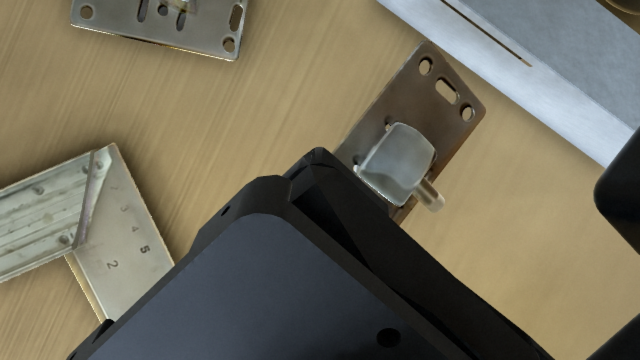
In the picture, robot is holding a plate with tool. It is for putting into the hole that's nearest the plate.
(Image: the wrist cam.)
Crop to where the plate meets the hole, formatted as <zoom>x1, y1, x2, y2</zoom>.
<zoom>320, 0, 610, 290</zoom>
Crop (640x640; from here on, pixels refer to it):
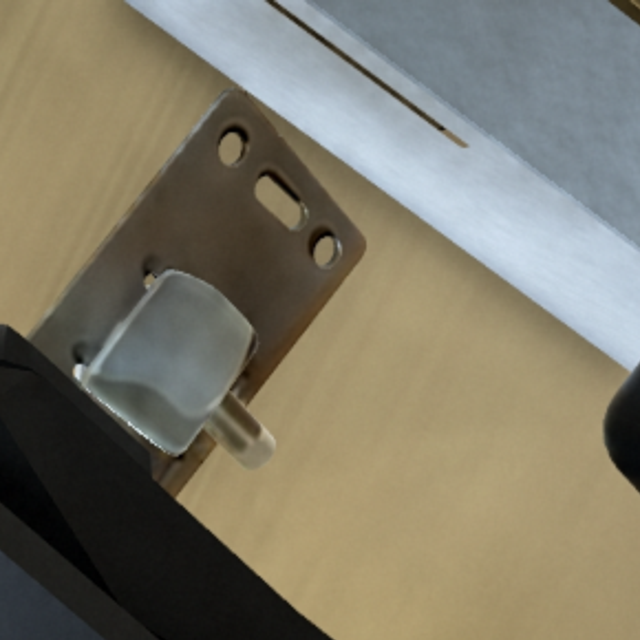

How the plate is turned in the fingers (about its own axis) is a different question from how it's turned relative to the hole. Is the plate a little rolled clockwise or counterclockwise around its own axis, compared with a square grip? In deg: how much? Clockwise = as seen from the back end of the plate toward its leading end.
clockwise, 12°

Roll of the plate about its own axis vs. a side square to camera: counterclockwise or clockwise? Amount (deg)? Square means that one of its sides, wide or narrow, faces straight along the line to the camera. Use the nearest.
clockwise, 33°

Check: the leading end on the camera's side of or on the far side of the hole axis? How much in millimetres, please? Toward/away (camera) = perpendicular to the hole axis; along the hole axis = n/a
camera's side, 2.3 mm

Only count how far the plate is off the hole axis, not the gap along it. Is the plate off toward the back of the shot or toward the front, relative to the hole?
Toward the front

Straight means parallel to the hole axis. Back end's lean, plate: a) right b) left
b

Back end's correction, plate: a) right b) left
a

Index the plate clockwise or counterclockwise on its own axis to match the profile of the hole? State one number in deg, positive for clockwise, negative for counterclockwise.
-21

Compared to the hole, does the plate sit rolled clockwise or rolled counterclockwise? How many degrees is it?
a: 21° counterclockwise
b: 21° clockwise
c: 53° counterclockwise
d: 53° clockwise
b

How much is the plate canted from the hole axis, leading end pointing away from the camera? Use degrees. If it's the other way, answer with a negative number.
7

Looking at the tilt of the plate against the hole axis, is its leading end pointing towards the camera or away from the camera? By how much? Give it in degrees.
away, 7°
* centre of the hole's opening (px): (345, 57)
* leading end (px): (305, 163)
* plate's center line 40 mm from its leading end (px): (150, 362)
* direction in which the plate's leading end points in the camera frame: [0.62, -0.79, 0.05]
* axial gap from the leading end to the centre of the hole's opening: 17.7 mm
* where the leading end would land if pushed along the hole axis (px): (371, 68)
